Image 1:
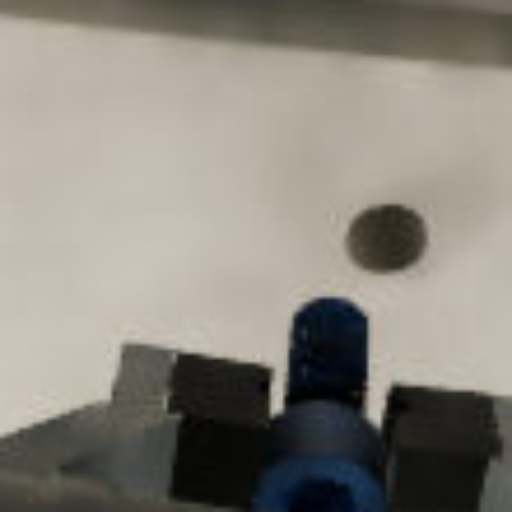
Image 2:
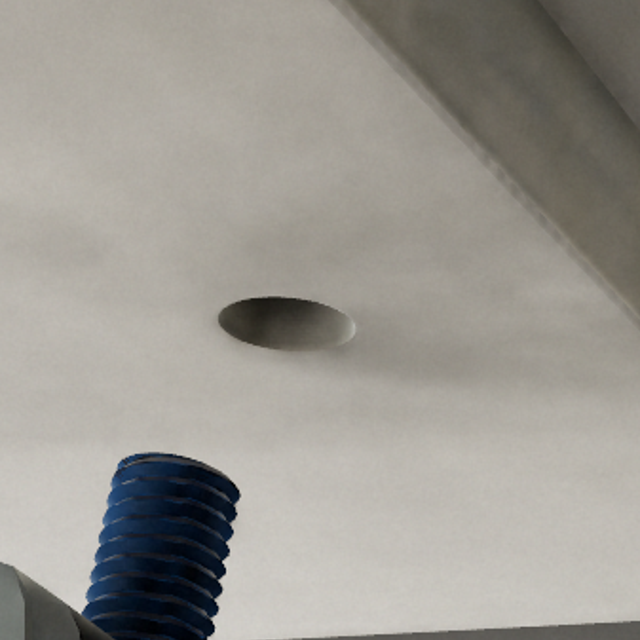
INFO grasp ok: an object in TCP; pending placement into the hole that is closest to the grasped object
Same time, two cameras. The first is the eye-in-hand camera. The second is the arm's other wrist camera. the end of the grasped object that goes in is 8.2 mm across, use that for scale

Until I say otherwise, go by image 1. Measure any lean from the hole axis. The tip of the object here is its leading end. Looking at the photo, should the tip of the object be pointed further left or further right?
It should be pointed further left.
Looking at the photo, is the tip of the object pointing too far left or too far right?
It's pointing too far right.
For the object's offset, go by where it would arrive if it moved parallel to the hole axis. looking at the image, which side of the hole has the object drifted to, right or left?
left
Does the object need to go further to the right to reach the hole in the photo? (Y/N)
Y
